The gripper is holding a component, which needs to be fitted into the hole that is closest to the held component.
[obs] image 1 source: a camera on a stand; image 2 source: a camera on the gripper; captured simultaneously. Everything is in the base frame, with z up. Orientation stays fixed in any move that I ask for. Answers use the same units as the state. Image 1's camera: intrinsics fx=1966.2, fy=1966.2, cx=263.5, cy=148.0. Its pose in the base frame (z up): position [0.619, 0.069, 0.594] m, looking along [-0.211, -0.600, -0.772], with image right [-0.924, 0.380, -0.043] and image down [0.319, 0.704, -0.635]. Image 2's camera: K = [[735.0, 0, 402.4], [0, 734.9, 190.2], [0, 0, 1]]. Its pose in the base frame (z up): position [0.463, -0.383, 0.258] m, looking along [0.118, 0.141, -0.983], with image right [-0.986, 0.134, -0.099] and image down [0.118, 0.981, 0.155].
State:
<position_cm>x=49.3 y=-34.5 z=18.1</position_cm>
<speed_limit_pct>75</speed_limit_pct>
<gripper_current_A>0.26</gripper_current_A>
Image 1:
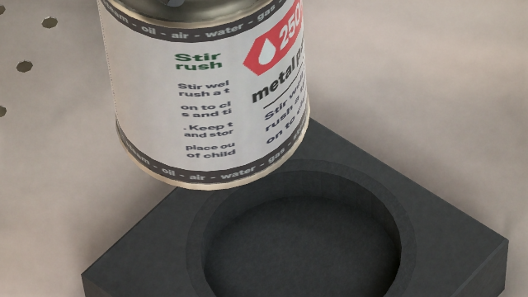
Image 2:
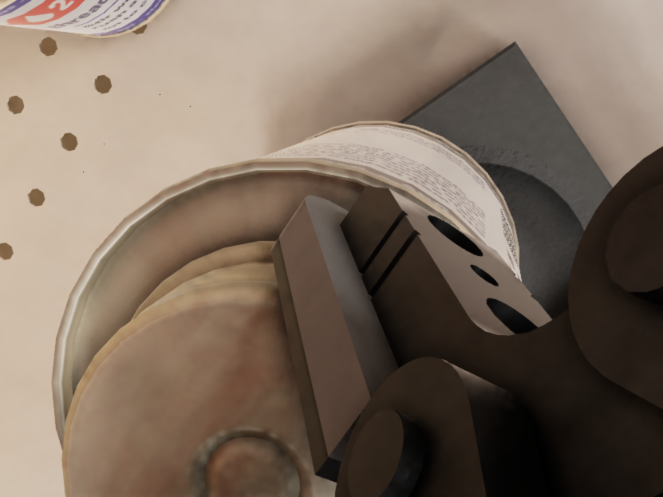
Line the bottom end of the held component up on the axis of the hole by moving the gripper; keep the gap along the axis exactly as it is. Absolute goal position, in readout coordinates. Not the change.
x=47.2 y=-32.2 z=18.1
